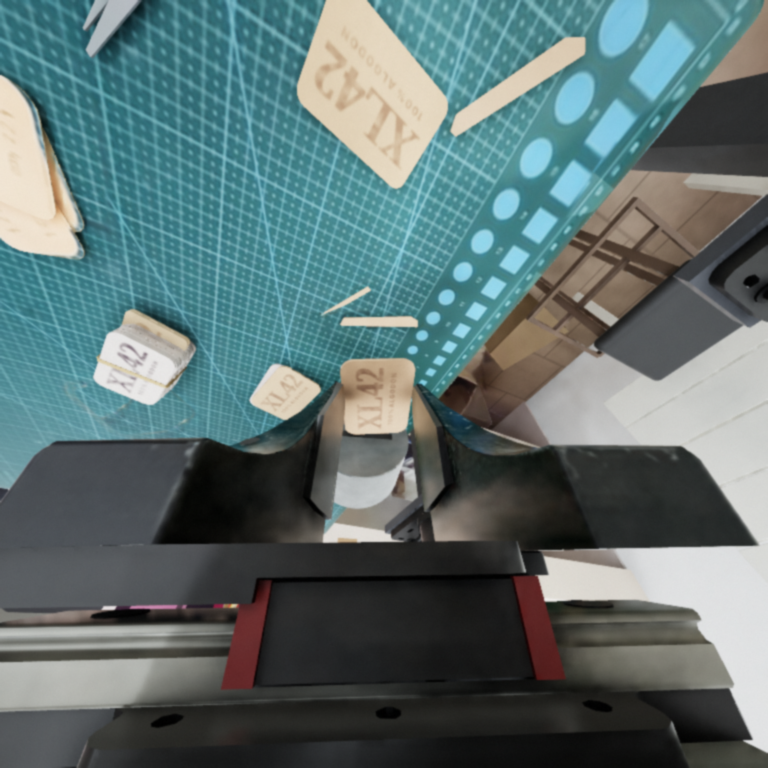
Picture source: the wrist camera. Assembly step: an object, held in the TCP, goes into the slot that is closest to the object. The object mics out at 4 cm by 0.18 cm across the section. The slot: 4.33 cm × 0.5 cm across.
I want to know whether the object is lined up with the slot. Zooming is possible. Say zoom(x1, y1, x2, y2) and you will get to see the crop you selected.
zoom(280, 350, 460, 530)
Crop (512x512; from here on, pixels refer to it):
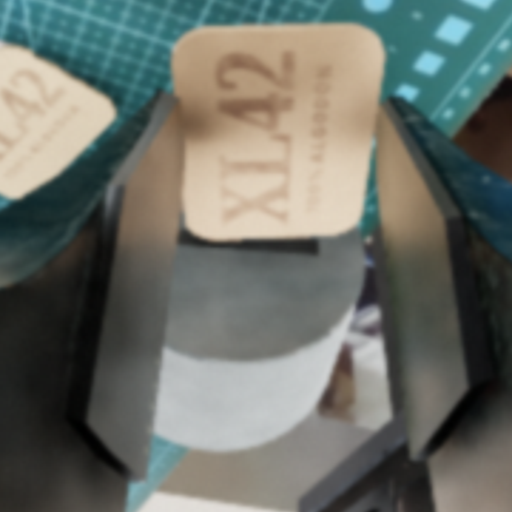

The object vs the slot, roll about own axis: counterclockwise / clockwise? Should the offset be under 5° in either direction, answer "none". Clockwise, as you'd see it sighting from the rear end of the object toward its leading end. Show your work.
Across its leading end, its midline runs from [200, 238] to [345, 231]
Matched to the slot, that would run from [200, 234] to [345, 235]
So it's rolled about 3° counterclockwise
Final answer: none

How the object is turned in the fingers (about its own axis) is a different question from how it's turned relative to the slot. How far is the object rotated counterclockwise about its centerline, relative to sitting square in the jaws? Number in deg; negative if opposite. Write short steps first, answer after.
Across its leading end, its midline runs from [200, 238] to [345, 231]
Square in the fingers, that would run from [200, 234] to [345, 235]
So it's rolled about 4° counterclockwise
Final answer: 4

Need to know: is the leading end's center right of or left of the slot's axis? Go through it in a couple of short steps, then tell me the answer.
Leading end at [273, 234], slot at [236, 241]
Gap along the axis ≈ 16.6 mm
Pushed straight in, it lands at [264, 277]
Its miss has a component of 34.6 px right
Scale that way ≈ 3.97 px/mm
Offset = 34.6 / 3.97 = 8.7 mm
Final answer: Right

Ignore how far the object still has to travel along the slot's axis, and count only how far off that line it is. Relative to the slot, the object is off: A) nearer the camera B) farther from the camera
A

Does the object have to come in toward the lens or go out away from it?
out

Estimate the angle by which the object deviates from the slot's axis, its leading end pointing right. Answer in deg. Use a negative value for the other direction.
7

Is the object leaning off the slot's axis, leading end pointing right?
Yes
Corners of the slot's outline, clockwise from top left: [151, 226], [318, 239], [319, 255], [149, 242]
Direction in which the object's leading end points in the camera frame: [-0.04, 0.76, 0.65]
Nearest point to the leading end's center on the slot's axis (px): [243, 198]
